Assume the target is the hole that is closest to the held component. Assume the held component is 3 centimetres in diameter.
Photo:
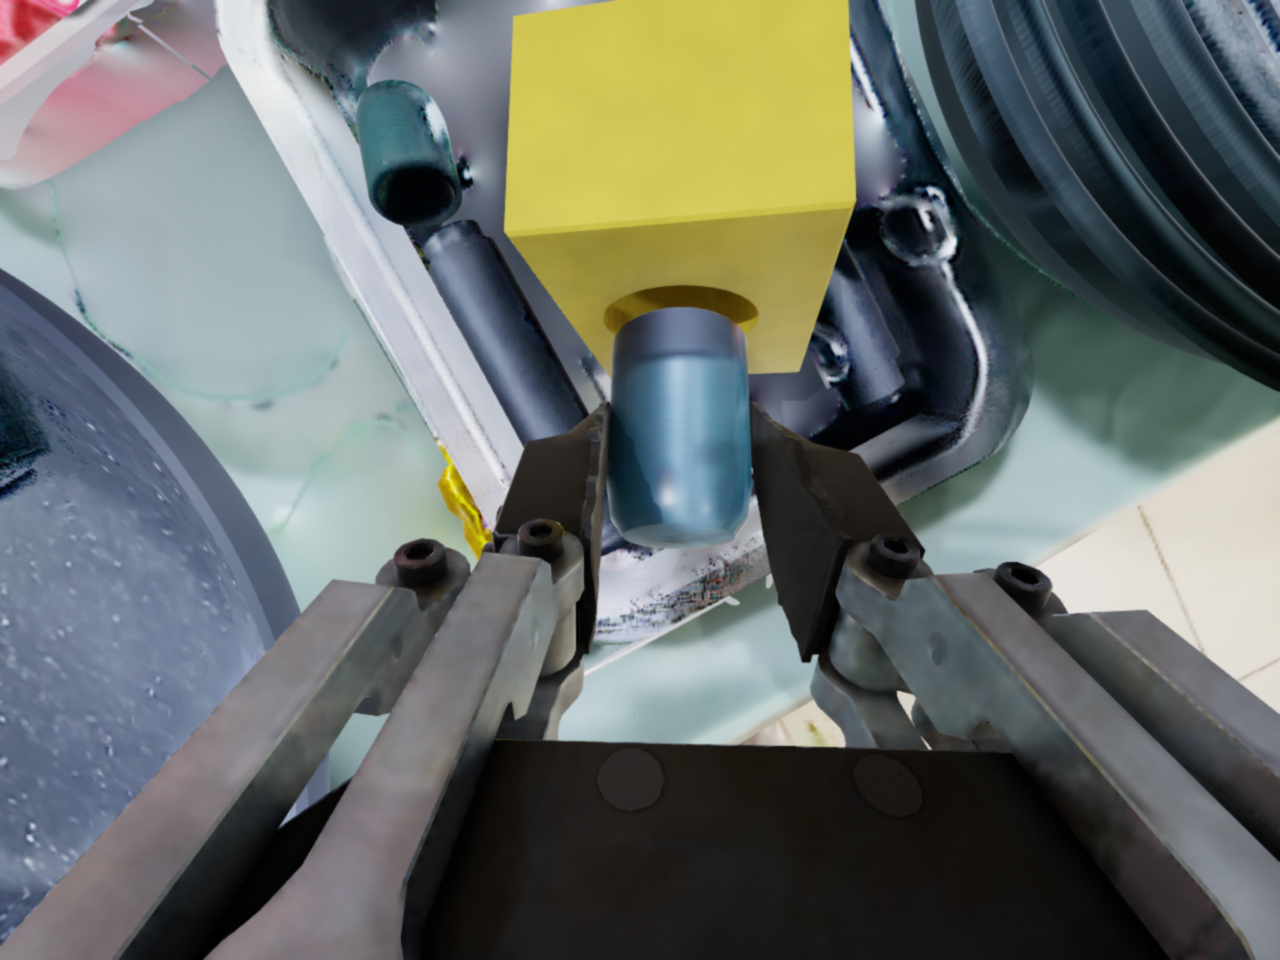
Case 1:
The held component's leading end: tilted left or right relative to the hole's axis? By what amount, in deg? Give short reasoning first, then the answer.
Leading end at (679, 345)
30 mm back along its center line: (678, 470)
If it were straight, that would be at (679, 476)
The difference has a component of 0.2 px left
At about 4.67 px/mm, that's 0.2 / 4.67 = 0.0 mm
Its tail end leans asin(0.0 / 30) = 0° that way
=> 0°
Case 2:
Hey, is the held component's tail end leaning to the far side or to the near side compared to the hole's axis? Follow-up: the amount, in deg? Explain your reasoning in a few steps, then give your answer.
If it were straight, the held component would be seen about 69° from end-on
It's seen about 58° from end-on
Its tail end leans 69 - 58 = 11° to the near side, so its leading end points to the far side
=> Near side, 11°
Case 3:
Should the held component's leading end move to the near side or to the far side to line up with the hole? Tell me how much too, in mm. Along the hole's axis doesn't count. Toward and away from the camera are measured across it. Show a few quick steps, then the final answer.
Leading end at (679, 345), hole at (680, 321)
Gap along the axis ≈ 5.8 mm
Pushed straight in, it lands at (679, 320)
Its miss has a component of 0.4 px to the near side
Scale that way ≈ 1.76 px/mm
Offset = 0.4 / 1.76 = 0.2 mm
=> Far side, 0.2 mm
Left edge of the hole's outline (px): (603, 322)
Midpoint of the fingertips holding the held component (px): (677, 412)
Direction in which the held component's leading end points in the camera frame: [0.03, -0.95, 0.32]
